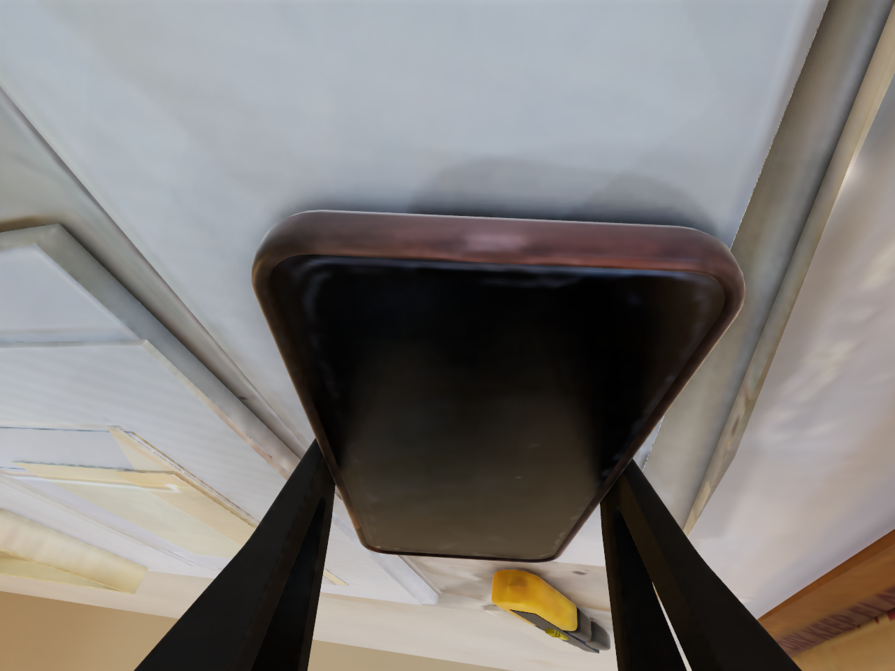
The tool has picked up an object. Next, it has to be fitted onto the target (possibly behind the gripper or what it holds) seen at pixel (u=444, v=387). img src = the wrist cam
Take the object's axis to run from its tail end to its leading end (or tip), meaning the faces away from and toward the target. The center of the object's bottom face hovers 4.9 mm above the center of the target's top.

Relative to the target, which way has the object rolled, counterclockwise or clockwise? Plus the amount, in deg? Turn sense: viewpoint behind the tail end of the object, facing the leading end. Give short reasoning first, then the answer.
Across its leading end, its midline runs from [336, 440] to [606, 455]
Matched to the target, that would run from [342, 451] to [611, 443]
So it's rolled about 11° clockwise
Answer: 11° clockwise
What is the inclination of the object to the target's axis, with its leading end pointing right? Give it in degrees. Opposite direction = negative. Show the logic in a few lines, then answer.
Leading end at [470, 447]
10 mm back along its center line: [469, 483]
If it were straight, that would be at [466, 483]
The difference has a component of 3.6 px right
At about 3.91 px/mm, that's 3.6 / 3.91 = 0.9 mm
Its tail end leans asin(0.9 / 10) = 5° that way, so its leading end points left
Answer: -5
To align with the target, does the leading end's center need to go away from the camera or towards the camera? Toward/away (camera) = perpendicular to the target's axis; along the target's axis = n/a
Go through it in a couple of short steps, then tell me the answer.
Leading end at [470, 447], target at [444, 387]
Gap along the axis ≈ 4.9 mm
Pushed straight on, it lands at [472, 431]
Its miss has a component of 38.6 px away from the camera
Scale that way ≈ 1.96 px/mm
Offset = 38.6 / 1.96 = 19.7 mm
Answer: Towards
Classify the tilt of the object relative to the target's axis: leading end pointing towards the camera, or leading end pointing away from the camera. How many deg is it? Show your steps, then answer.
If it were straight, the object would be seen about 64° from end-on
It's seen about 63° from end-on
Its tail end leans 64 - 63 = 1° towards the camera, so its leading end points away from the camera
Answer: 1° away
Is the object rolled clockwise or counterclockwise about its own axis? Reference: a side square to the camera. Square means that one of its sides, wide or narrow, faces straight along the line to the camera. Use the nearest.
Clockwise
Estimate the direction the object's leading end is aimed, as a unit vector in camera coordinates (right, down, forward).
[0.05, -0.76, 0.64]
